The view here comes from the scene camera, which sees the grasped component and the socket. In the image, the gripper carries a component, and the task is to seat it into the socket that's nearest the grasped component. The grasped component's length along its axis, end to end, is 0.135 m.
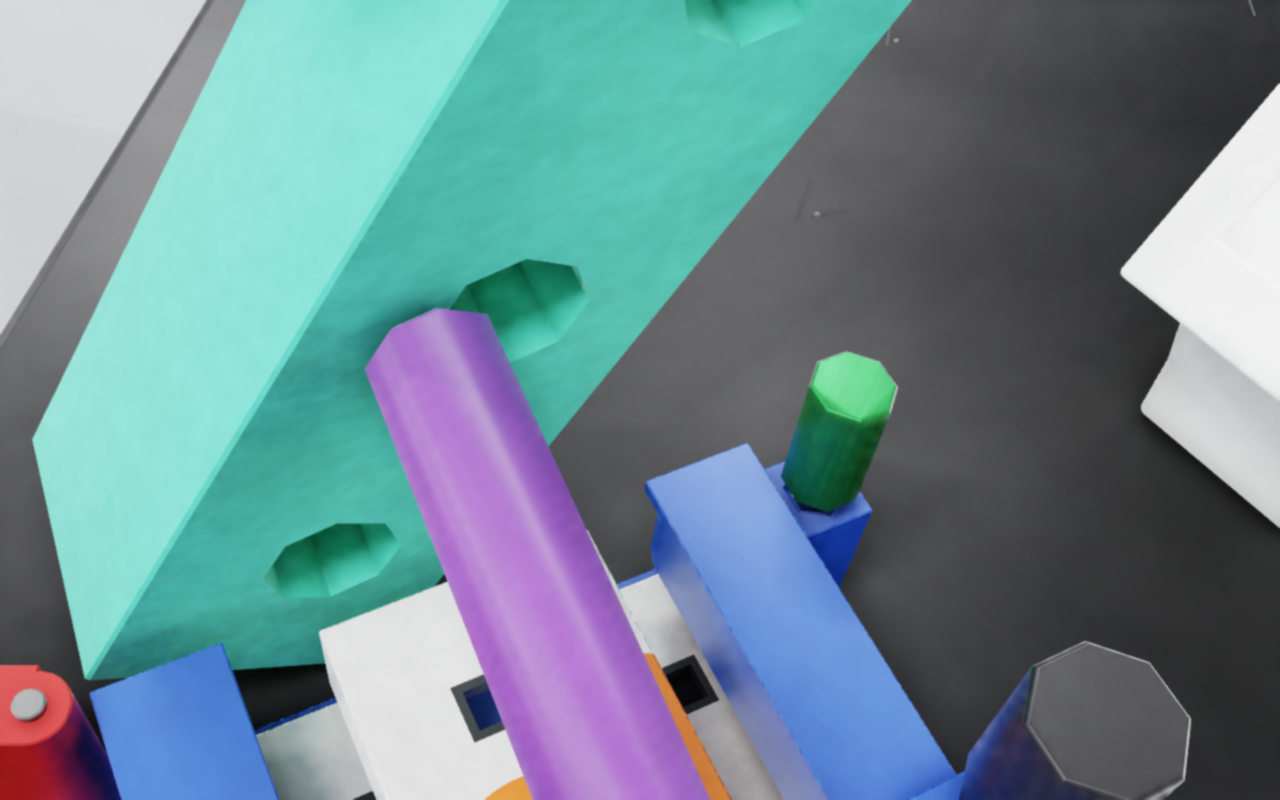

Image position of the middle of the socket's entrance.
(514, 314)
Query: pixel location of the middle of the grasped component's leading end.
(430, 347)
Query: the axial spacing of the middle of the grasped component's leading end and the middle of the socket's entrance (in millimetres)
2.8
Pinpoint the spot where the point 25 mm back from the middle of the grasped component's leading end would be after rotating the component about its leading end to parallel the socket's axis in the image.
(491, 493)
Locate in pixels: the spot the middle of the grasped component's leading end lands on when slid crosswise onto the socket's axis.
(521, 329)
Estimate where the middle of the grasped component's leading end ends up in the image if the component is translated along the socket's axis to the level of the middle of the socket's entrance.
(424, 332)
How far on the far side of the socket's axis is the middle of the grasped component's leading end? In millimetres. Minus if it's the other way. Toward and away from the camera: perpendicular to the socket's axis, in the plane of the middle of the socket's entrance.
-4.7
